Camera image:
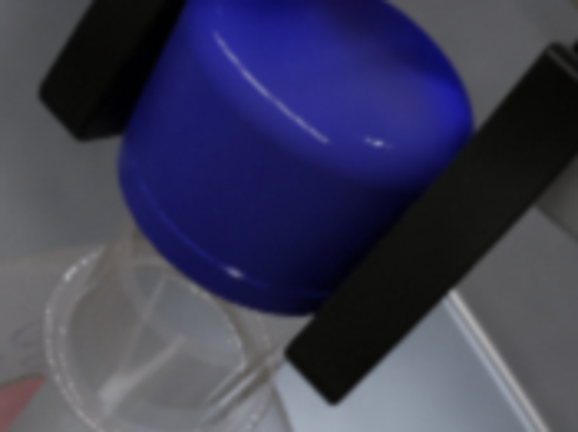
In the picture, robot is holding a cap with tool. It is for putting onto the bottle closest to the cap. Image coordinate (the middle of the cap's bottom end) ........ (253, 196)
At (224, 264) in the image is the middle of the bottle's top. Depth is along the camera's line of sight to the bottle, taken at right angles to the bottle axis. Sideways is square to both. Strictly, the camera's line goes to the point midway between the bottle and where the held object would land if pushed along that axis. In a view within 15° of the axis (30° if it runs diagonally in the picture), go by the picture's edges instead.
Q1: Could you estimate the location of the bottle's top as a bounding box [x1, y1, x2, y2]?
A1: [115, 171, 324, 368]

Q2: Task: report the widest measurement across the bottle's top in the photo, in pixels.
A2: 226

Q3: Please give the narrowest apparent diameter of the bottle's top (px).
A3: 178

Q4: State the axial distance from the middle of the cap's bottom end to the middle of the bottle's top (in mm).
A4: 6.8

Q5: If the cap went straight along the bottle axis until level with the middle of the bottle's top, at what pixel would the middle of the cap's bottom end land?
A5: (229, 229)

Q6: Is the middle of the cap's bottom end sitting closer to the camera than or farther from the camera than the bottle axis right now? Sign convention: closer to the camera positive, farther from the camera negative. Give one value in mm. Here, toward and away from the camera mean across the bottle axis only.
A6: -4.6

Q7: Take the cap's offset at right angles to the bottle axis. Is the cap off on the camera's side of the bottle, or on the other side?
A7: the other side

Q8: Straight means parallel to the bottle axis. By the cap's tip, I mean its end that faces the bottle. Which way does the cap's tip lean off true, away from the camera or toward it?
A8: Toward

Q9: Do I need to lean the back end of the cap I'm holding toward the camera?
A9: Yes.
